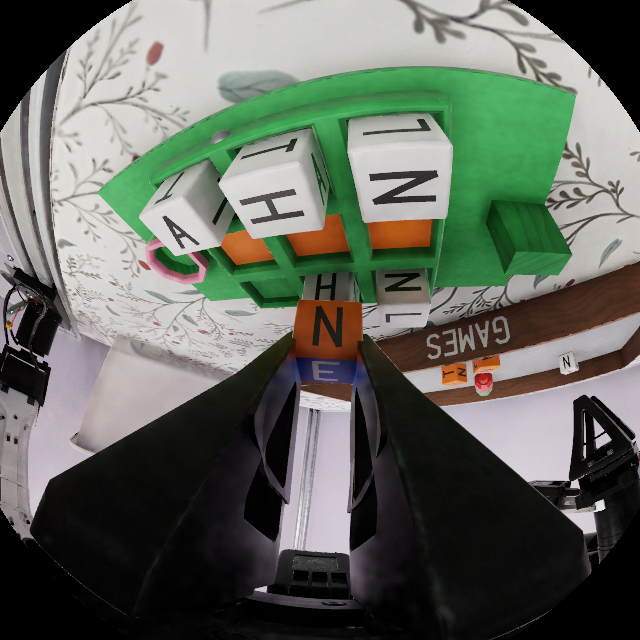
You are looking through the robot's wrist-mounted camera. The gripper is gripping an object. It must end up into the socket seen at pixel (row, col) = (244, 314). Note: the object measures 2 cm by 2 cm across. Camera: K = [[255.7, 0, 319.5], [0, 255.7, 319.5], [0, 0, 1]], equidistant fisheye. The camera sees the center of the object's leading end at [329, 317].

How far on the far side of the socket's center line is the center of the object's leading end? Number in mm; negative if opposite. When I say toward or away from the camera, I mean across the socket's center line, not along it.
11.6
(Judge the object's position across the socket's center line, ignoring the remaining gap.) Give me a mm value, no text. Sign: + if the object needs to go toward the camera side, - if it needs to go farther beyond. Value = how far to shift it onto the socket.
11.6
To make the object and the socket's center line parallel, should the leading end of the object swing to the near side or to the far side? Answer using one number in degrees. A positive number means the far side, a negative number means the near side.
-9
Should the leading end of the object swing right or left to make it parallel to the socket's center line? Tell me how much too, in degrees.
right, 1°
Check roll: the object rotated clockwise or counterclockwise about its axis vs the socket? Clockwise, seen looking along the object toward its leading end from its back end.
clockwise
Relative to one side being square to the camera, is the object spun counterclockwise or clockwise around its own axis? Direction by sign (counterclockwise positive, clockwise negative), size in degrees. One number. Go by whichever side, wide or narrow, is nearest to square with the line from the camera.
2
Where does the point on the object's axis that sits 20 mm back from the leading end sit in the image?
[326, 371]
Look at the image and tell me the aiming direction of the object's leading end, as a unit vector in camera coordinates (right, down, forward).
[0.07, -0.82, 0.57]
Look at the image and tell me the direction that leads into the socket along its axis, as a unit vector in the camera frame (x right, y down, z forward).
[0.10, -0.90, 0.43]
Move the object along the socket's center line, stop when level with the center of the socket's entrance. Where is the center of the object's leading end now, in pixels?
[334, 267]
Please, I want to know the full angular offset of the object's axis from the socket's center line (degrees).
9°
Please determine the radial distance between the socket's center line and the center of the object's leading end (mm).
14.1 mm
